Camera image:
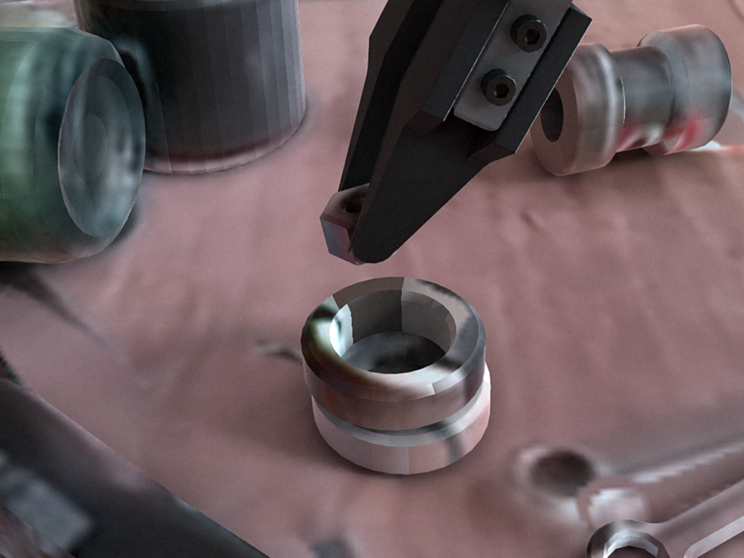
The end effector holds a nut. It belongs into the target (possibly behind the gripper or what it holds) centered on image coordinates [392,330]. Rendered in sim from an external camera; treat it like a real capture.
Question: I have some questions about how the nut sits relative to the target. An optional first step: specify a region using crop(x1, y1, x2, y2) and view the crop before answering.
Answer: crop(240, 180, 510, 450)
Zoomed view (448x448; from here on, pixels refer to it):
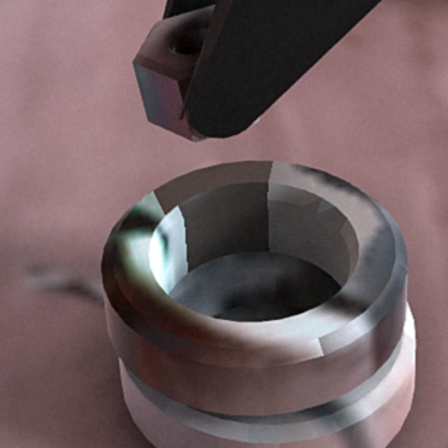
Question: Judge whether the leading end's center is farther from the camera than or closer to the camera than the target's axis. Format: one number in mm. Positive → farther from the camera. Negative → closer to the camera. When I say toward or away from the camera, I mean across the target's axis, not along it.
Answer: 6
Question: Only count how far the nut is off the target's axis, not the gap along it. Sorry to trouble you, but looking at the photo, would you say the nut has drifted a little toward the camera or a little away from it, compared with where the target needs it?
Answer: away
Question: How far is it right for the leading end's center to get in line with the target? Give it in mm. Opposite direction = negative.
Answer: 4
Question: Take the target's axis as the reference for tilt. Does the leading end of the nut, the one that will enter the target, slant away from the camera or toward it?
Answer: toward
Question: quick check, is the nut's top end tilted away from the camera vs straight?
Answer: yes
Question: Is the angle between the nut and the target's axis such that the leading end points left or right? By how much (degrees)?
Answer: right, 9.1 degrees
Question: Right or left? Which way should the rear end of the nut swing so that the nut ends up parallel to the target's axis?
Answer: right
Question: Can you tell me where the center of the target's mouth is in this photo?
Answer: (253,249)
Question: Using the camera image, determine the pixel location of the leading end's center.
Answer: (213,107)
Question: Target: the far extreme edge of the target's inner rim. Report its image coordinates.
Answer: (250,183)
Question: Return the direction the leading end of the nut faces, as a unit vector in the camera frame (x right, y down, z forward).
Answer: [0.20, 0.81, 0.56]
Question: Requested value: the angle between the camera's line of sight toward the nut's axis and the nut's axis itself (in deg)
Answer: 57.8 degrees
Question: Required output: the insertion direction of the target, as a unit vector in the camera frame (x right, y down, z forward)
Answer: [0.04, 0.78, 0.63]
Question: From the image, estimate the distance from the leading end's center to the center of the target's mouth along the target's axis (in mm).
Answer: 18 mm
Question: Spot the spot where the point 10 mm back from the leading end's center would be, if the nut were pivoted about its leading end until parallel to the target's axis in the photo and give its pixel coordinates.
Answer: (210,38)
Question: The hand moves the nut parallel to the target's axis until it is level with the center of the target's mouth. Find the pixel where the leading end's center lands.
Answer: (219,221)
